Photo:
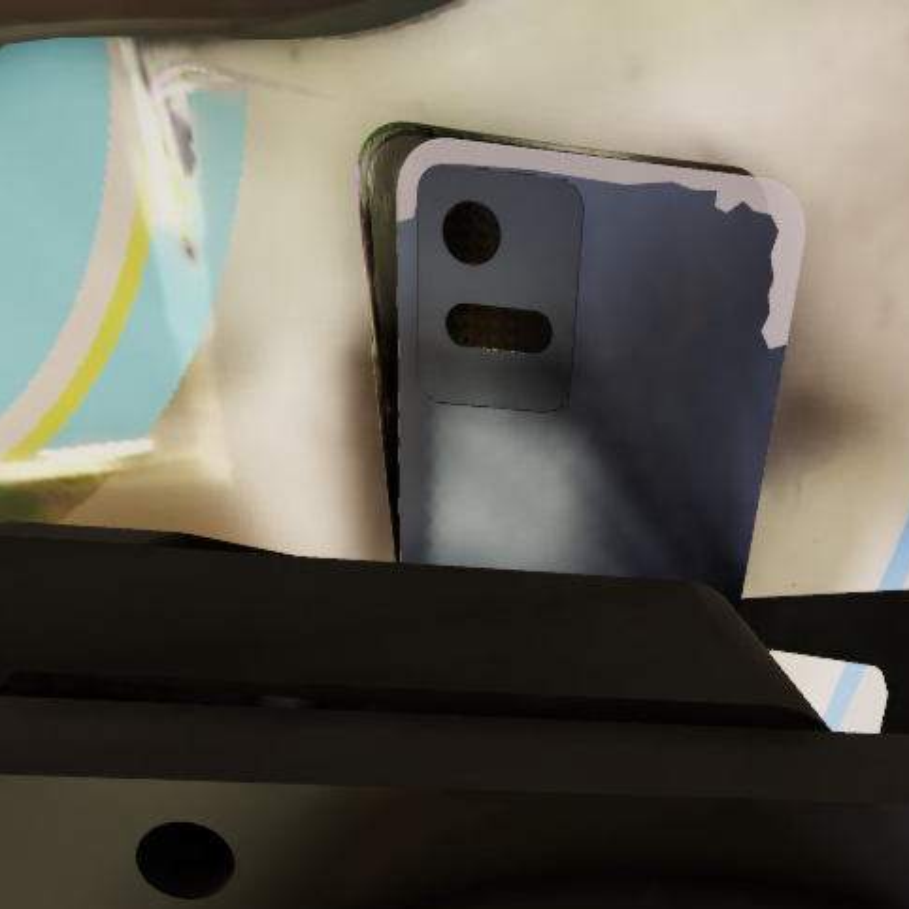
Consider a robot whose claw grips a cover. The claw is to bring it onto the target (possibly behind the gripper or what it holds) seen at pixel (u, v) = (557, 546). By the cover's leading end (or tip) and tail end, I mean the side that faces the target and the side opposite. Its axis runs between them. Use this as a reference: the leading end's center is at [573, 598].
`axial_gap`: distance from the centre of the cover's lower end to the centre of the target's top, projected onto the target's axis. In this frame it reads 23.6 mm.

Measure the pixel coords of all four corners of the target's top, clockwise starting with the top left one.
[345, 111], [784, 167], [665, 766], [414, 787]

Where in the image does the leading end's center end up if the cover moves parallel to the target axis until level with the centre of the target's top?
[561, 544]

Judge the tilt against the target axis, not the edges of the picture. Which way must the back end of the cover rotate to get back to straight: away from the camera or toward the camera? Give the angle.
Away from the camera, 13°

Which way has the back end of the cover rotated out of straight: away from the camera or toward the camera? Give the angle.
Toward the camera, 13°

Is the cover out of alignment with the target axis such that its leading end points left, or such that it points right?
Right

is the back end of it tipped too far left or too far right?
left

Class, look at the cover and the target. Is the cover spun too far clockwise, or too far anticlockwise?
clockwise

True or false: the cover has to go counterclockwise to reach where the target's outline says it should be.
True.
